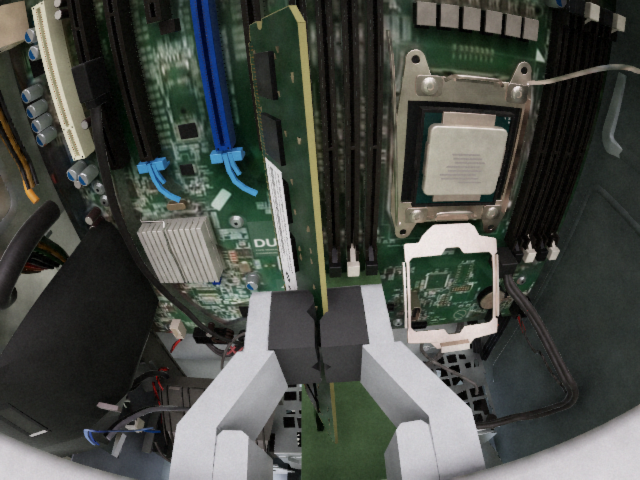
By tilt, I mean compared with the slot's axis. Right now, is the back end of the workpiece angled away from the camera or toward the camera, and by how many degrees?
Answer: Away from the camera, 6.8 degrees
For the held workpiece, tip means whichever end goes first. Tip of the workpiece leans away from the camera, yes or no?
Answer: No
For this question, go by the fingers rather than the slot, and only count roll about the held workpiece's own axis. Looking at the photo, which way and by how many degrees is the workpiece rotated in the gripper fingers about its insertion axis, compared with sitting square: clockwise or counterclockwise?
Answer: counterclockwise, 22.9°
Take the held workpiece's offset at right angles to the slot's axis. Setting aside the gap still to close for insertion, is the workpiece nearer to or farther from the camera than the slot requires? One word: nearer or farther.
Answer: nearer
